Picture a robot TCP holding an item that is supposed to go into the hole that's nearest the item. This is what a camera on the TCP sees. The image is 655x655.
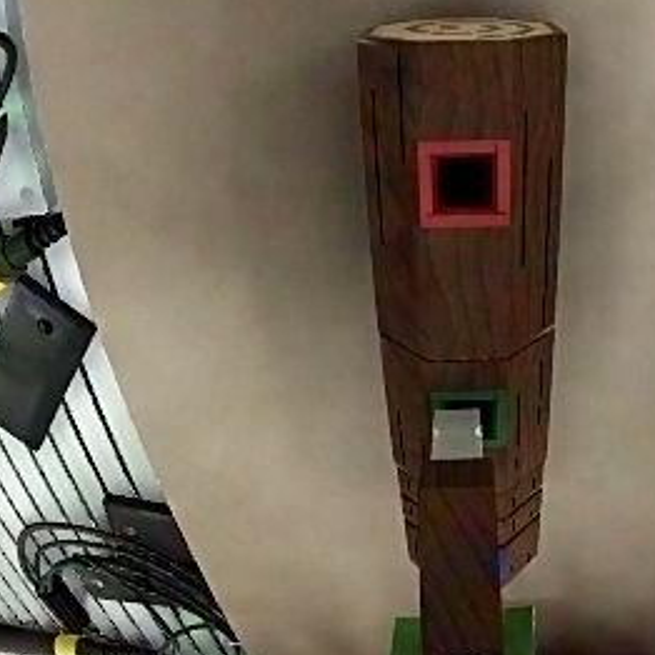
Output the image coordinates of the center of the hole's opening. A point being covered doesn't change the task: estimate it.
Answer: (469, 420)
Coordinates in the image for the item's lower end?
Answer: (458, 423)
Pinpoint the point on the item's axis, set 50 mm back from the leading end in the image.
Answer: (458, 533)
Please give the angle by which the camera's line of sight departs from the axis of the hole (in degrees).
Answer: 41°
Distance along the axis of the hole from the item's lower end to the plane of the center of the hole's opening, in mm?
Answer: 5 mm
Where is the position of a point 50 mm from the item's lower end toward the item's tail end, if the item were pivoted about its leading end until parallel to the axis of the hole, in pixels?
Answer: (462, 570)
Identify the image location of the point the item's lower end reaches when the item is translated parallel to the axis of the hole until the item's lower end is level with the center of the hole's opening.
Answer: (457, 411)
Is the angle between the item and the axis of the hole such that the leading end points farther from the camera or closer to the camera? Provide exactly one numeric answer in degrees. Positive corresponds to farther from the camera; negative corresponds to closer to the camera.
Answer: +13
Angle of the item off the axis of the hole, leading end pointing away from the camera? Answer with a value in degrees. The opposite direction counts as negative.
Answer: +13
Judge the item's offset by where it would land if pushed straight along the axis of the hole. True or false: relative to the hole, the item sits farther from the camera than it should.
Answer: False
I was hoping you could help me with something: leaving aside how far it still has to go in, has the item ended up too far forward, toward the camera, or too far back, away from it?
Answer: forward
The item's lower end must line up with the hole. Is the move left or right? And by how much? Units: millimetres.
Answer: right, 3 mm
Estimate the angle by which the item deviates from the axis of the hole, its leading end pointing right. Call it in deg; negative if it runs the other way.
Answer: +1
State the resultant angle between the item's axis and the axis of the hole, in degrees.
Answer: 13°
